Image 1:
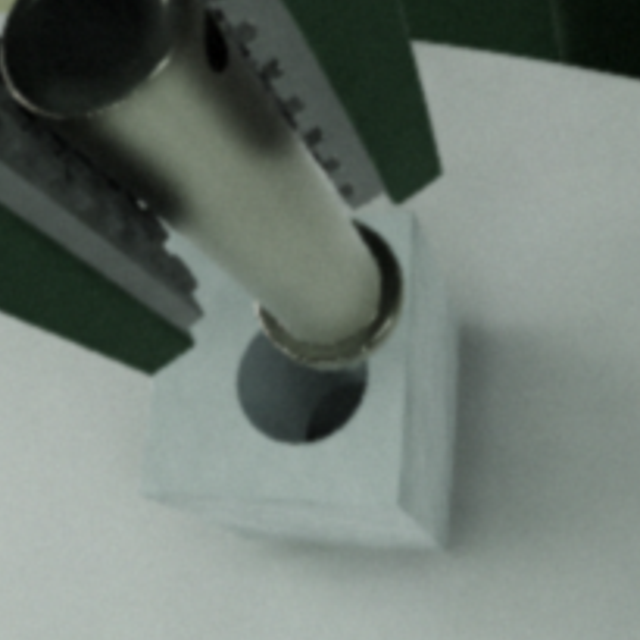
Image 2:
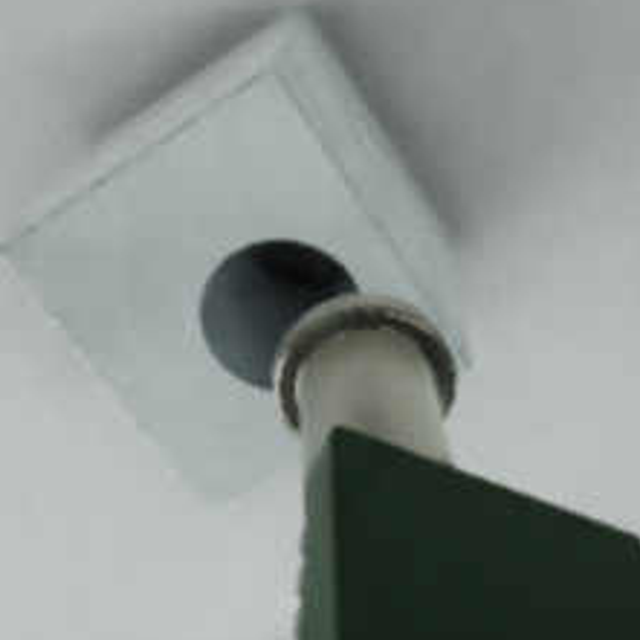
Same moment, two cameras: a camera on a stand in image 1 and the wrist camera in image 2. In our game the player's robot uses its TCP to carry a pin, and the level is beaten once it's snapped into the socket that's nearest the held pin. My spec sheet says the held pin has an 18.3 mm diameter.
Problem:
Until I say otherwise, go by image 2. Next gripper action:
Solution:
Swing the pin's tail end 6° to the left and 3° nearer to the camera, pivoting on its leading end. Move the pin 10.0 mm to the left and 9.3 mm further from the camera. Then slide it straight in.
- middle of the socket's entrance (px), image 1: (301, 376)
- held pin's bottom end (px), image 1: (332, 295)
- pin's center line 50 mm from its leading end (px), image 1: (175, 115)
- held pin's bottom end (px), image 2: (363, 371)
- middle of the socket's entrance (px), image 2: (282, 318)
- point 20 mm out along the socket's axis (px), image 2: (266, 388)
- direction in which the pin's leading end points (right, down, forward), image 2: [-0.04, -0.50, 0.87]
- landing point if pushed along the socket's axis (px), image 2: (369, 262)
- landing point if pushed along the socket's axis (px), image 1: (386, 373)
